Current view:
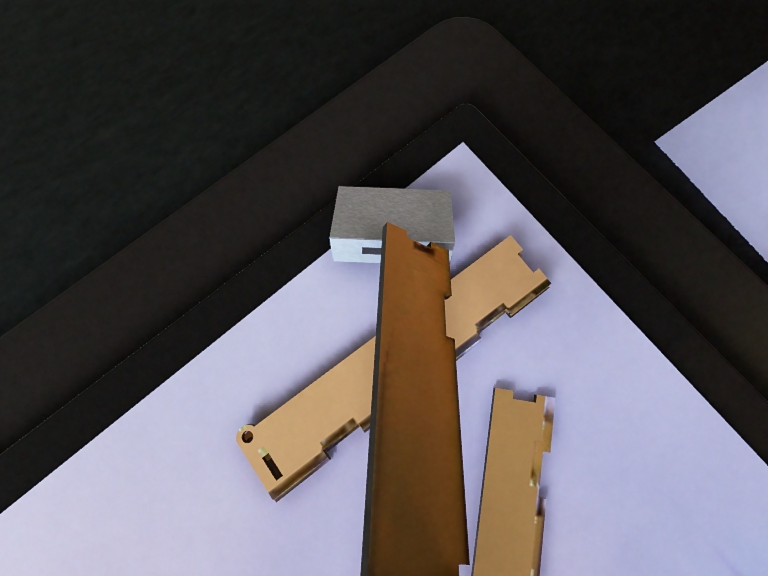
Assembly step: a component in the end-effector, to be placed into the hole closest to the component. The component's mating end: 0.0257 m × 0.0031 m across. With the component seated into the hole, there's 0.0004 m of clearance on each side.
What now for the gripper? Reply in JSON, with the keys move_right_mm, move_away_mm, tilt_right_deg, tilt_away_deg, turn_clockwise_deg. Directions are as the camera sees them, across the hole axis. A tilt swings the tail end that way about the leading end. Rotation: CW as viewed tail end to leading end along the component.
{"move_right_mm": -7.0, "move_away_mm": 9.9, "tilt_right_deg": 0, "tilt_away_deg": -2, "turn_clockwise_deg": -29}
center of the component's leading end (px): [416, 238]
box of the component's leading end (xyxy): [382, 221, 448, 253]
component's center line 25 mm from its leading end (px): [416, 297]
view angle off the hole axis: 47 degrees
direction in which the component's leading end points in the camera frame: [0.05, -0.82, 0.58]
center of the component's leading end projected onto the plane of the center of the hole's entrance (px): [416, 233]
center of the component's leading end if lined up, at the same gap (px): [396, 257]
